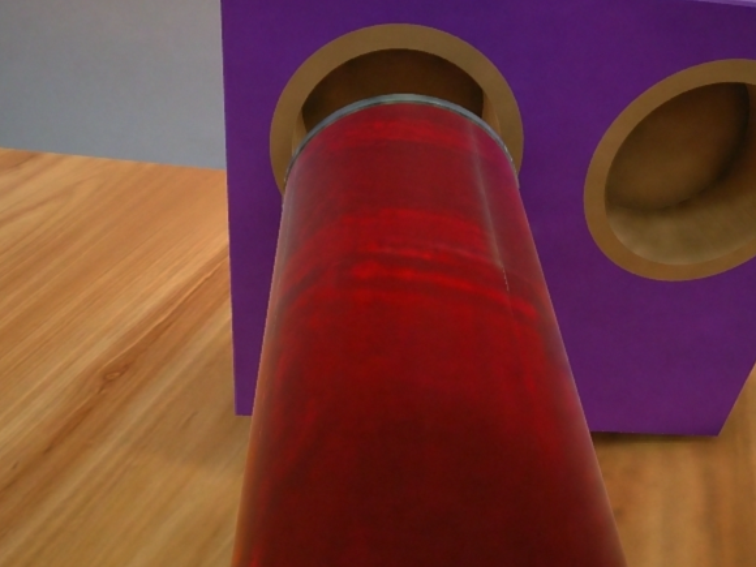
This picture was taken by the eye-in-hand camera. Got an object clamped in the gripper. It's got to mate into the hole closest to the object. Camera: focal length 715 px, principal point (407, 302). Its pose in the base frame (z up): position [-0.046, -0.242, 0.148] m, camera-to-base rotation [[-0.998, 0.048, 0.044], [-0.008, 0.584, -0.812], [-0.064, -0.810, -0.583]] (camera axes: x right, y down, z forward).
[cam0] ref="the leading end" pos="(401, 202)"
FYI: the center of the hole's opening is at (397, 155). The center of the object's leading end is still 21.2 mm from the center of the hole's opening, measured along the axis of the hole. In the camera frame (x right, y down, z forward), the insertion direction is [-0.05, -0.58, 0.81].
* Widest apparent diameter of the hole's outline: 210 px
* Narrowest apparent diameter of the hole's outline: 195 px
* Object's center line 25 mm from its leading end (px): (407, 298)
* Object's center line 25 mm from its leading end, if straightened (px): (409, 282)

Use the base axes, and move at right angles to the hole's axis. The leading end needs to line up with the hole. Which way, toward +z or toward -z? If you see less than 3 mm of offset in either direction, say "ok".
ok
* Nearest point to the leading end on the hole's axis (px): (402, 205)

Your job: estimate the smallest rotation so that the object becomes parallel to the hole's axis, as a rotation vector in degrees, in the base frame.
[6, 0, 1]

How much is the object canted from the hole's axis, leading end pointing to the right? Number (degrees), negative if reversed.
1

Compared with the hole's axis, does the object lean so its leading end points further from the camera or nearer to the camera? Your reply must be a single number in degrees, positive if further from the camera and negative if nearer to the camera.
-6

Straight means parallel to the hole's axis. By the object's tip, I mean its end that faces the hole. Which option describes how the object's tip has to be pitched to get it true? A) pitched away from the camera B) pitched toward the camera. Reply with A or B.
A

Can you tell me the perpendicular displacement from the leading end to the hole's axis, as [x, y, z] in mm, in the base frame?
[-0.2, 0.0, -0.7]
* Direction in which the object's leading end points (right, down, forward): [-0.05, -0.67, 0.74]
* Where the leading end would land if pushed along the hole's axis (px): (396, 151)

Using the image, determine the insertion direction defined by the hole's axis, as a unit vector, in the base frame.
[0.06, -1.00, 0.00]

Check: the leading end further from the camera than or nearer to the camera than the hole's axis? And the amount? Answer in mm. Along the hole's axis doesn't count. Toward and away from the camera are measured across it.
0.7 mm nearer

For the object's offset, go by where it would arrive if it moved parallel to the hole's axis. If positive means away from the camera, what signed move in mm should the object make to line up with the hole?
+0.7 mm
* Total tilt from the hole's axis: 6°
